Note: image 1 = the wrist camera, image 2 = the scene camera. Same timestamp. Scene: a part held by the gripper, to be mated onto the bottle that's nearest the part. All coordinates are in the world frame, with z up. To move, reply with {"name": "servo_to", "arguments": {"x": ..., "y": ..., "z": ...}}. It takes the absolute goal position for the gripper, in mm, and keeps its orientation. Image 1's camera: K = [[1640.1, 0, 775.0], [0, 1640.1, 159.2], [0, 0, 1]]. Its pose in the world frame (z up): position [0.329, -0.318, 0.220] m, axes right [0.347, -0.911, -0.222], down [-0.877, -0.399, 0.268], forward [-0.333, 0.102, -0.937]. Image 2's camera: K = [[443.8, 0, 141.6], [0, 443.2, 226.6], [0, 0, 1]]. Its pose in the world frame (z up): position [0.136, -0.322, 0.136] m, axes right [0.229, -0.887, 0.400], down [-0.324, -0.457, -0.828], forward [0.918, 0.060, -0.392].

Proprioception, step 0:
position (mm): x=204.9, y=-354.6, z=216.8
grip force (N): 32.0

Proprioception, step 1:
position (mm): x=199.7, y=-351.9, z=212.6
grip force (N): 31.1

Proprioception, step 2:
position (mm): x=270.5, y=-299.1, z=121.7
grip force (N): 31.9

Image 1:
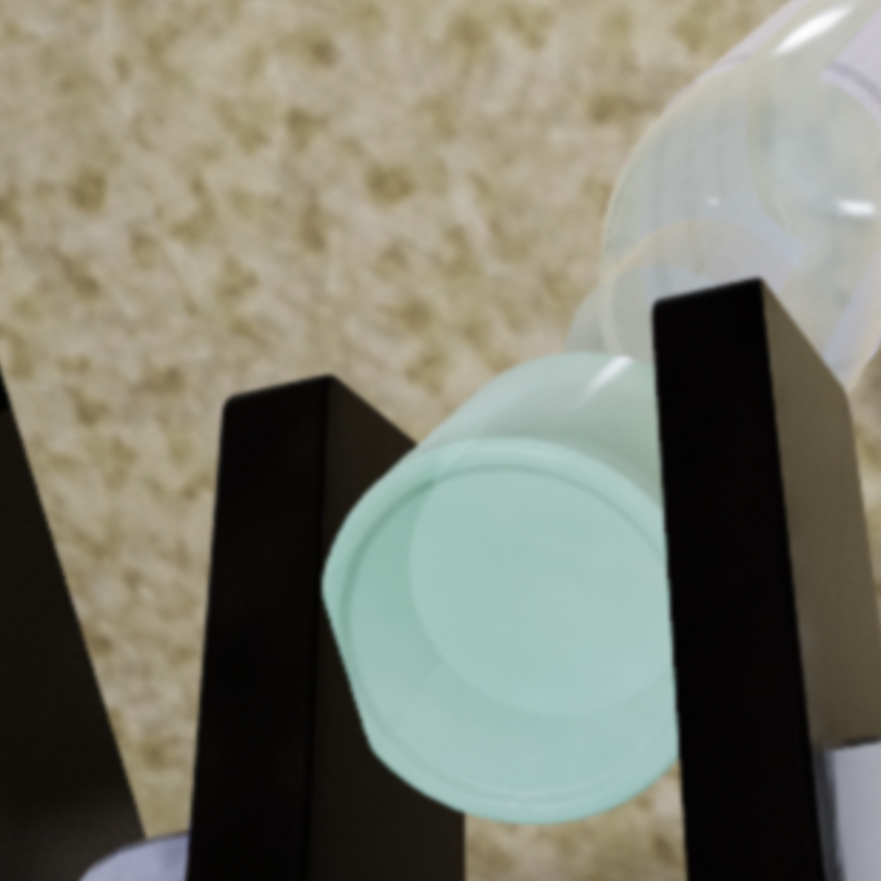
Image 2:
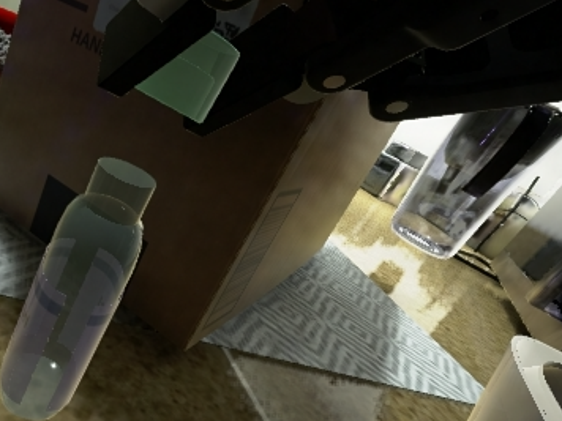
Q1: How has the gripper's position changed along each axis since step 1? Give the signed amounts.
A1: x=70.8, y=52.8, z=-90.9

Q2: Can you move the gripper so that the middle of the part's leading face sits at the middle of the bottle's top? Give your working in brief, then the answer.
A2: Now at x=270.5, y=-299.1, z=121.7
Move by x=0.9, y=1.4, z=-22.9
x: 270.5 + 0.9 = 271.4
y: -299.1 + 1.4 = -297.7
z: 121.7 - 22.9 = 98.8
Answer: {"name": "servo_to", "arguments": {"x": 271.4, "y": -297.7, "z": 98.8}}
